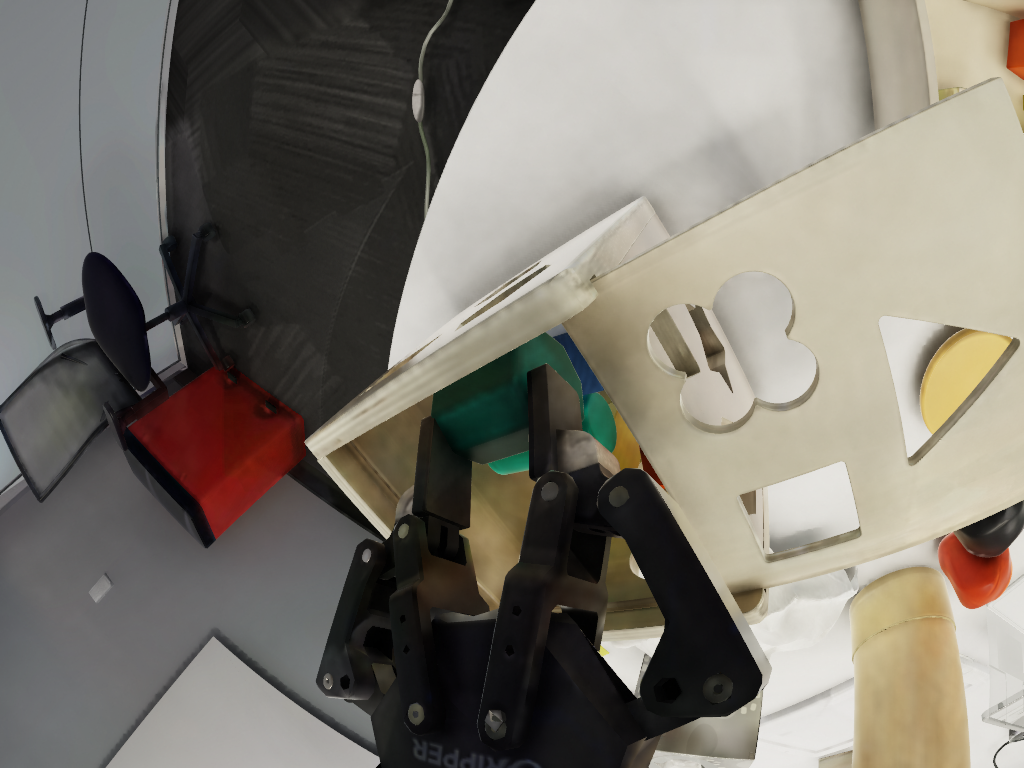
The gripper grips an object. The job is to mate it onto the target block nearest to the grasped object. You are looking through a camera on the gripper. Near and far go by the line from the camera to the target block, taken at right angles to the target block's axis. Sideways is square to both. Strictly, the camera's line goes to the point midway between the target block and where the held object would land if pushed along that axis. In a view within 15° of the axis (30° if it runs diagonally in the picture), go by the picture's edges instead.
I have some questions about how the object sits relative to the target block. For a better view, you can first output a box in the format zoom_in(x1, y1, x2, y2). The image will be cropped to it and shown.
zoom_in(430, 280, 660, 510)
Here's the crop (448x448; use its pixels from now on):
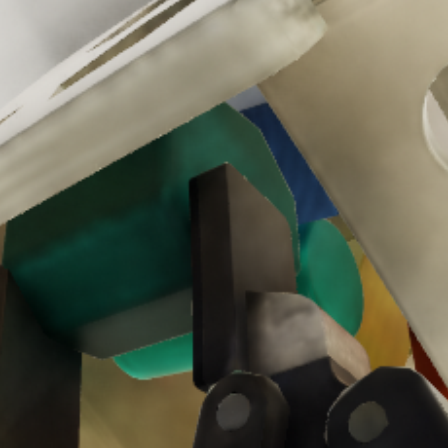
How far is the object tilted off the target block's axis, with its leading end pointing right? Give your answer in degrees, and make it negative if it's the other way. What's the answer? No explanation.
9.7
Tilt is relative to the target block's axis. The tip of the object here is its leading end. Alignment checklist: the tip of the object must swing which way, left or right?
left
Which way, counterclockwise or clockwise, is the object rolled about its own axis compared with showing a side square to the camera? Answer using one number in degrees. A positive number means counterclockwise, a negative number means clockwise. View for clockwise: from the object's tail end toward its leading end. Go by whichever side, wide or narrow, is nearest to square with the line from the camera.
-10.7
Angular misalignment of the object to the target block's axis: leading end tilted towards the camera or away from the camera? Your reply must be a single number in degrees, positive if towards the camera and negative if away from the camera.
-5.7
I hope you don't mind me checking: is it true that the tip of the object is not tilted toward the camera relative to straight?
Yes
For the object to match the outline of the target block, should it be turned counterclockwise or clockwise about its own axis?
clockwise
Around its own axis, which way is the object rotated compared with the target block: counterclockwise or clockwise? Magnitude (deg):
counterclockwise, 8.4 deg
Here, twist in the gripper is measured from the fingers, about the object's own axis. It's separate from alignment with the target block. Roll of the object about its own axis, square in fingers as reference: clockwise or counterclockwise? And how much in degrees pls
counterclockwise, 0.6 deg
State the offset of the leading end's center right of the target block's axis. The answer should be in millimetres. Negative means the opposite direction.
-7.2
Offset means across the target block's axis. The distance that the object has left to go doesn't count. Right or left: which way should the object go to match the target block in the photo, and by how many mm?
Right, 7.2 mm
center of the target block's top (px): (256, 173)
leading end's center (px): (197, 198)
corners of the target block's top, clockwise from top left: (171, 130), (290, 95), (342, 218), (225, 243)
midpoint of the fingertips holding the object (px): (130, 238)
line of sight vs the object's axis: 33.2 deg
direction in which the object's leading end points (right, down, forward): [0.48, -0.32, 0.82]
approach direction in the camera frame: [0.39, -0.49, 0.78]
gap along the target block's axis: 17.5 mm
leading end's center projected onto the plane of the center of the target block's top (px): (225, 159)
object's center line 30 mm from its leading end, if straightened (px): (136, 282)
